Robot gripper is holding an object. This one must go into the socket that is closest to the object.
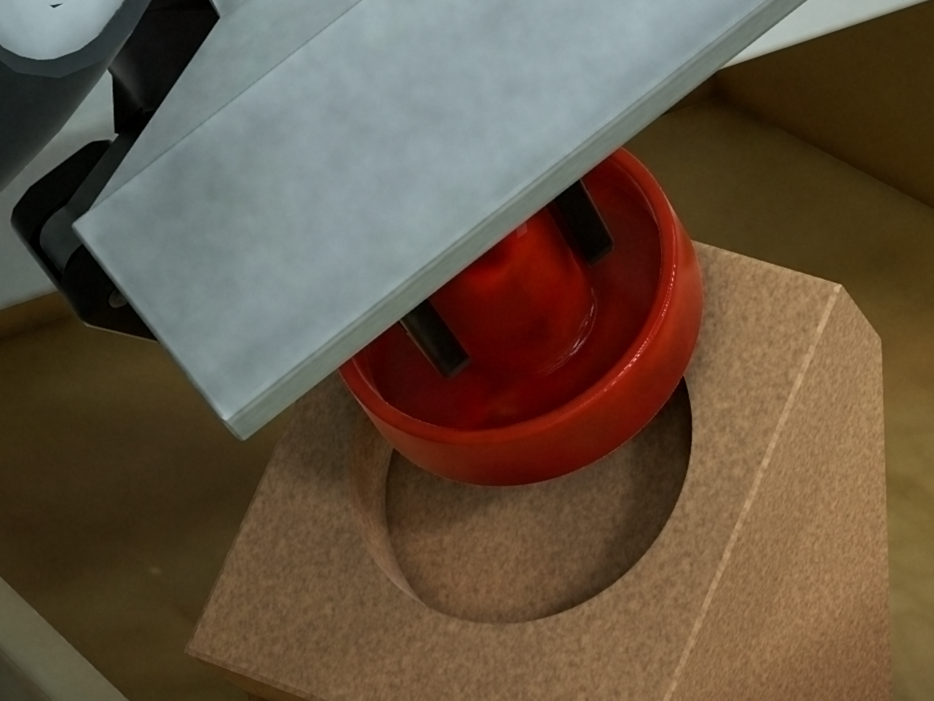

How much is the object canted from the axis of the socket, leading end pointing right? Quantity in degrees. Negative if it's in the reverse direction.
-2
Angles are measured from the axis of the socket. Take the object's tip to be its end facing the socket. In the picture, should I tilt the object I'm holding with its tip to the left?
No
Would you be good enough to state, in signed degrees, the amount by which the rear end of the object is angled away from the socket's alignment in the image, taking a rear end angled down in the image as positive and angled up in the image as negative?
-8°
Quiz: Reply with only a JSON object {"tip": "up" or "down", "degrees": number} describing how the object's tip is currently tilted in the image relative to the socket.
{"tip": "down", "degrees": 8}
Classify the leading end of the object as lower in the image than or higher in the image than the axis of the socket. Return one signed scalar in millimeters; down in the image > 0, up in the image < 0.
-21.3
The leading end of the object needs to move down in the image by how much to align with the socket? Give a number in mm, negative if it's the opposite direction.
21.3
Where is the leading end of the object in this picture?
(529, 325)
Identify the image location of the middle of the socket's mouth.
(517, 446)
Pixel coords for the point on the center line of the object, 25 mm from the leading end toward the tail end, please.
(490, 265)
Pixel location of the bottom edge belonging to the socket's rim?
(515, 623)
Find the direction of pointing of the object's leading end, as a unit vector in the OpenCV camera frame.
[0.28, 0.48, 0.83]
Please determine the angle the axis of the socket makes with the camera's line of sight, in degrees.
28°
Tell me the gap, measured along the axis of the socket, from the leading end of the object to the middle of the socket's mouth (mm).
12.6 mm
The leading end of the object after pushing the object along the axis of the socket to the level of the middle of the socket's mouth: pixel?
(549, 346)
